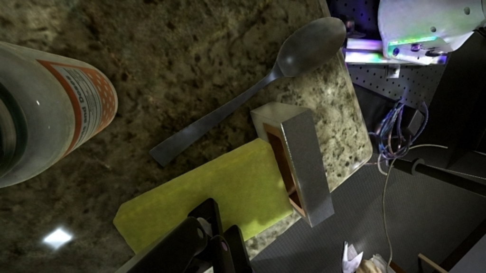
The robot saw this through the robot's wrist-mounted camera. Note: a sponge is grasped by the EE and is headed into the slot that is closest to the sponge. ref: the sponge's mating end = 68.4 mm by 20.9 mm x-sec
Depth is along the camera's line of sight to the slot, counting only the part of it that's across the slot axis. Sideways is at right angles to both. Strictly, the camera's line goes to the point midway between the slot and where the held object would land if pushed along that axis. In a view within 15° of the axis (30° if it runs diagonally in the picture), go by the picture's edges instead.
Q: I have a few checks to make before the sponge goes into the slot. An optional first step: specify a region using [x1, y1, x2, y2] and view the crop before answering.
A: [70, 3, 340, 273]
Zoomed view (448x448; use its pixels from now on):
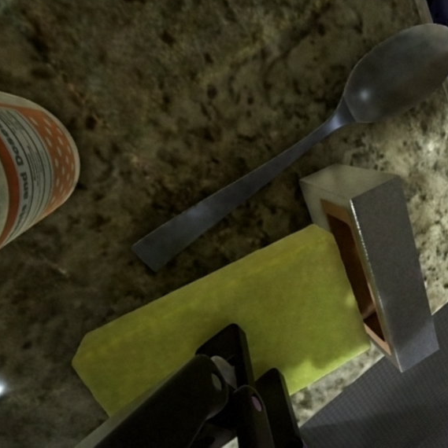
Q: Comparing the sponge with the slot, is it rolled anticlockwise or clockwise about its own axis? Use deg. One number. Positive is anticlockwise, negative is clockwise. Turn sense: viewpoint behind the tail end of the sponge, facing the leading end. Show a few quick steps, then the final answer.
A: Across its leading end, its midline runs from (324, 227) to (363, 336)
Matched to the slot, that would run from (326, 227) to (361, 335)
So it's rolled about 3° anticlockwise
Answer: 3
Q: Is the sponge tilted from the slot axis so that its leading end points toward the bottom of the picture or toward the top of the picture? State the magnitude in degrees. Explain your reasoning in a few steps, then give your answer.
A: Leading end at (345, 285)
50 mm back along its center line: (255, 334)
If it were straight, that would be at (255, 334)
The difference has a component of 0.5 px toward the top of the picture
At about 2.18 px/mm, that's 0.5 / 2.18 = 0.2 mm
Its tail end leans asin(0.2 / 50) = 0° that way
Answer: 0°
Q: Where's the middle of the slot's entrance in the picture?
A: (356, 279)
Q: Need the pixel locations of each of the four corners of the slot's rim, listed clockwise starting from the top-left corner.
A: (326, 212), (349, 224), (386, 344), (361, 321)
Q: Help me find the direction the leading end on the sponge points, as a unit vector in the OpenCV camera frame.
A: [0.88, -0.42, 0.21]
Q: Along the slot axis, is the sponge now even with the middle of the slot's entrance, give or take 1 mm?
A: no
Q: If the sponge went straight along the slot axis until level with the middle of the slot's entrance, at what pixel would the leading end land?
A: (354, 280)
